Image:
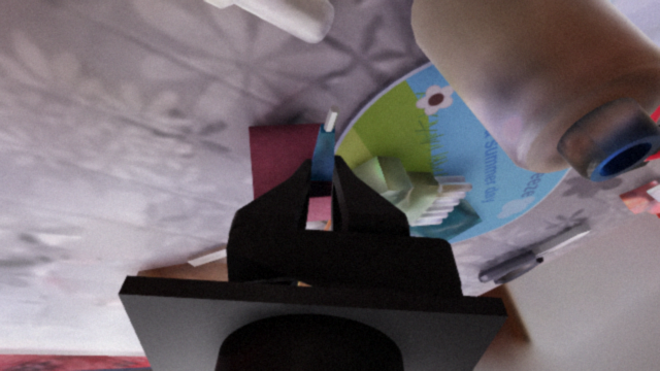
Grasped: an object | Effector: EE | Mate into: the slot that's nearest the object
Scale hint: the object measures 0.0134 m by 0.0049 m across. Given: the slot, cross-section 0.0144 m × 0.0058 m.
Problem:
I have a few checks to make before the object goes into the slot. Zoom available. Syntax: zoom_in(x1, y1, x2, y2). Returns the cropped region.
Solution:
zoom_in(260, 100, 380, 220)
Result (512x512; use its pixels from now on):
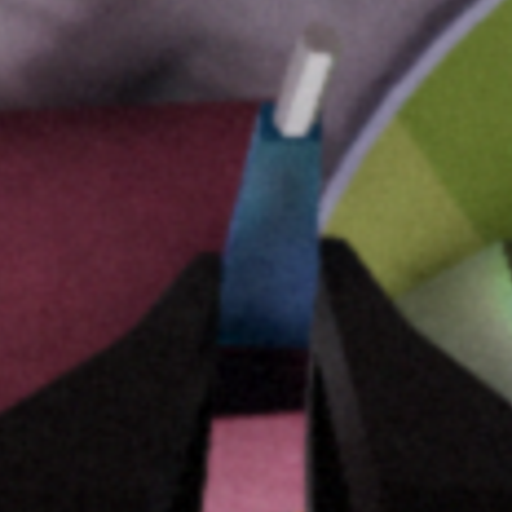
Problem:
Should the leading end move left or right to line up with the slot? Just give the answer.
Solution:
left
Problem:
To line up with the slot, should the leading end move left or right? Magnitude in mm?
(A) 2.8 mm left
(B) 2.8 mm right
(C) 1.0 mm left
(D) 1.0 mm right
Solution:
A
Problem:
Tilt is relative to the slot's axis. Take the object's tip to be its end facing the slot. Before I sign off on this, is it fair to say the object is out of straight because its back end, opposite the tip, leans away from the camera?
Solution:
No
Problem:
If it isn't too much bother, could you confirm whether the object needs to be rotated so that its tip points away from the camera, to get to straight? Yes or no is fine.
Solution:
No
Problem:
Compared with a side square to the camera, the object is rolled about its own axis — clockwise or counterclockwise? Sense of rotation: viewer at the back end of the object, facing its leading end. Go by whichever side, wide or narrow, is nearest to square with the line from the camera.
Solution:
counterclockwise
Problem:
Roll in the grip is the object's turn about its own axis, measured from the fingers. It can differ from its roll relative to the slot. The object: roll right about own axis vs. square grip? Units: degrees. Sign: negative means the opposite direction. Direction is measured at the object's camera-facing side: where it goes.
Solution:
1
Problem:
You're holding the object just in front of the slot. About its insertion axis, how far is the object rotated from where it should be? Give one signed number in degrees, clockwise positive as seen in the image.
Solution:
+11°
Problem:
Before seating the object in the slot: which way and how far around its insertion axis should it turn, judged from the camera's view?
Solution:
counterclockwise 11°
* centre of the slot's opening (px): (239, 333)
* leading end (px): (262, 333)
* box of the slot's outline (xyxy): [178, 311, 300, 356]
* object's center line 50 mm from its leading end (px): (306, 54)
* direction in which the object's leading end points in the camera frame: [-0.10, 0.53, 0.84]
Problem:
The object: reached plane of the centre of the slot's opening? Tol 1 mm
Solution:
yes
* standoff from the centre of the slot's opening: 0.8 mm
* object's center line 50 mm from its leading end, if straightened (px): (305, 20)
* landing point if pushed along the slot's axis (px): (261, 337)
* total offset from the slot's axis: 2.8 mm
